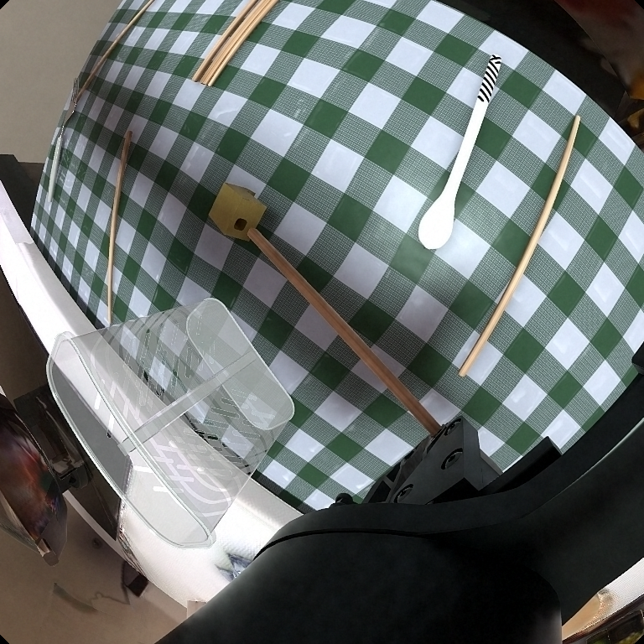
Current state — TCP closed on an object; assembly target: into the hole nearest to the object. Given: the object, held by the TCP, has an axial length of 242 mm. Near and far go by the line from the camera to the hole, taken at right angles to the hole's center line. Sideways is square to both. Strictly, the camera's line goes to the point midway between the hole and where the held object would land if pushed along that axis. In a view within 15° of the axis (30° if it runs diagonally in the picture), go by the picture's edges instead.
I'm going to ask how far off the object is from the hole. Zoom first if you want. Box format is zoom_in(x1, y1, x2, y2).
zoom_in(200, 180, 300, 280)
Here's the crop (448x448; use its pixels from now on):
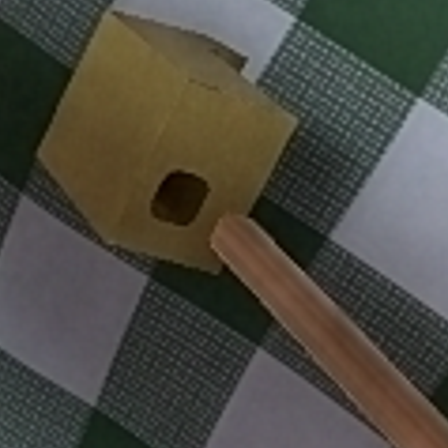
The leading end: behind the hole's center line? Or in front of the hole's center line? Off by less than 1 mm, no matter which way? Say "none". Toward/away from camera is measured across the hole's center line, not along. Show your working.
Leading end at [227, 228], hole at [179, 198]
Gap along the axis ≈ 20.8 mm
Pushed straight in, it lands at [175, 175]
Its miss has a component of 19.9 px toward the viewer
Scale that way ≈ 5.27 px/mm
Offset = 19.9 / 5.27 = 3.8 mm
Final answer: In front
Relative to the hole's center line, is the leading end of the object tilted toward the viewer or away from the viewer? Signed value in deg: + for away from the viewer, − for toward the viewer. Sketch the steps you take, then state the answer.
If it were straight, the object would be seen about 35° from end-on
It's seen about 47° from end-on
Its tail end leans 47 - 35 = 12° away from the viewer, so its leading end points toward the viewer
Final answer: -12
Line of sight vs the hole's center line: 33 degrees
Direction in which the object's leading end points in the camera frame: [-0.63, -0.69, 0.36]
